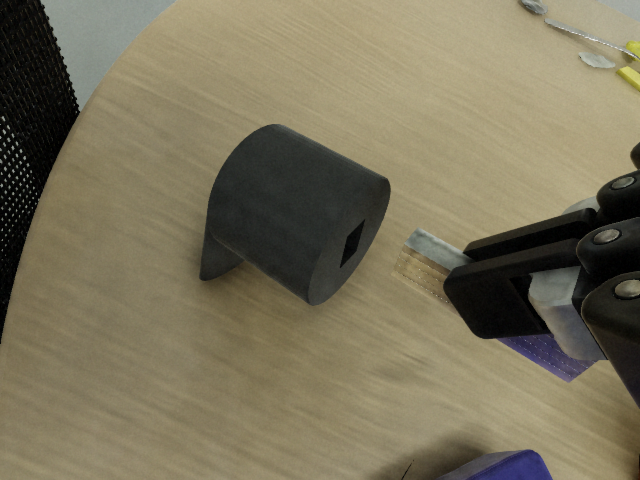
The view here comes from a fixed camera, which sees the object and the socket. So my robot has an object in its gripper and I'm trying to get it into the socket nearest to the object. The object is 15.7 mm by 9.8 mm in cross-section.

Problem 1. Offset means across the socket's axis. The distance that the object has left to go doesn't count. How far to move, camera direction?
5.0 mm away from the camera.
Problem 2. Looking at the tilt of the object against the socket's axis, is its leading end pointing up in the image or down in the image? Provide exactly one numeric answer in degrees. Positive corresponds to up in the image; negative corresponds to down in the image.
0.1
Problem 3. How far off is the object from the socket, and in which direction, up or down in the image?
6.9 mm up
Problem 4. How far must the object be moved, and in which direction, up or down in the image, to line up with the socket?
6.9 mm down
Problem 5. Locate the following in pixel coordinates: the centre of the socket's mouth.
[352, 244]
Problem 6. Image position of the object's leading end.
[403, 251]
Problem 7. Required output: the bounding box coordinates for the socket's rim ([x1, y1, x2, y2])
[339, 218, 365, 269]
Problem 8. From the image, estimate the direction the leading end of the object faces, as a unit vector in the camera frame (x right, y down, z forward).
[-0.80, -0.49, 0.34]
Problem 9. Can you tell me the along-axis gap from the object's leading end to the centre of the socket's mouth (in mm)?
17.5
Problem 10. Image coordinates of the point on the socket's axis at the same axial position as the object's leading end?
[394, 269]
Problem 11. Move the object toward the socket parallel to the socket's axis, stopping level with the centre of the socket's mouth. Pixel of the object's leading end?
[358, 225]
